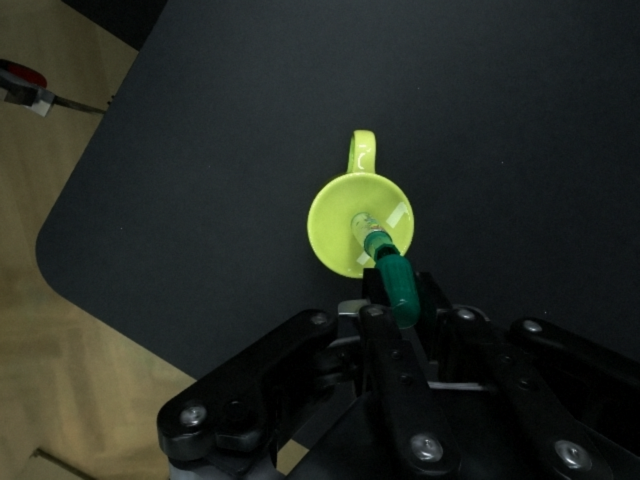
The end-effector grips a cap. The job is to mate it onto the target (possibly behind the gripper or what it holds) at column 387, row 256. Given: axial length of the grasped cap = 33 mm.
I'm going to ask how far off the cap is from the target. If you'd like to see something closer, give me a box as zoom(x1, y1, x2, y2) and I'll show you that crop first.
zoom(330, 240, 450, 360)
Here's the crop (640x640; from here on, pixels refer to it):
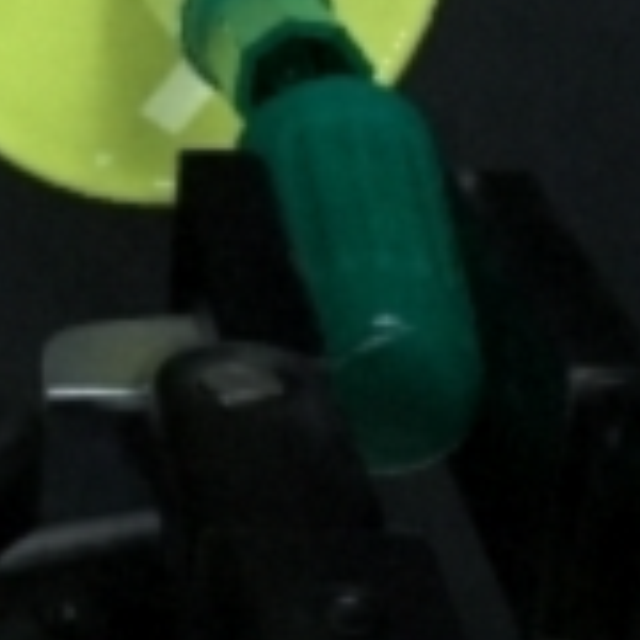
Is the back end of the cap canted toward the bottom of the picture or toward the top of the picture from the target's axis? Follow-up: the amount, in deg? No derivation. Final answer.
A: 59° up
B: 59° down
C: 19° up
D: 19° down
D
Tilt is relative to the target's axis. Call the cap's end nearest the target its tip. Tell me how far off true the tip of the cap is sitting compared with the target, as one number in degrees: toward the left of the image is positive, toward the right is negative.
-2°
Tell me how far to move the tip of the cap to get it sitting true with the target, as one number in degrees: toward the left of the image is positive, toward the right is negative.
2°
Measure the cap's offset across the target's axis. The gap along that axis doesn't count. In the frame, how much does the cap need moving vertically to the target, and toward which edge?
5.0 mm, toward the top edge
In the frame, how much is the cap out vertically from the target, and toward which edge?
5.0 mm, toward the bottom edge
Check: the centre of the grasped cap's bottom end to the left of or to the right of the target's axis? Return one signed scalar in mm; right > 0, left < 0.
1.4
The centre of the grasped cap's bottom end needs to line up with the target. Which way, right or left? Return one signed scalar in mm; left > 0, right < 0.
1.4
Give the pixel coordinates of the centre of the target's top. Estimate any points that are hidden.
(304, 88)
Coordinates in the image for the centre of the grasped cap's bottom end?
(330, 160)
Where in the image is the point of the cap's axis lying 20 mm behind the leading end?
(362, 302)
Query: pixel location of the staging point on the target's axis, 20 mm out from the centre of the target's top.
(344, 142)
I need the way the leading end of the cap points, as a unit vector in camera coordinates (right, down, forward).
[0.04, -0.49, 0.87]
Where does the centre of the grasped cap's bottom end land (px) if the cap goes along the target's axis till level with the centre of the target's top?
(318, 143)
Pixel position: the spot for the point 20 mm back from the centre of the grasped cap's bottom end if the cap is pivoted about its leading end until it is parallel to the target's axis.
(375, 225)
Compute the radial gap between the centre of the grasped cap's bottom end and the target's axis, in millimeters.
5.2
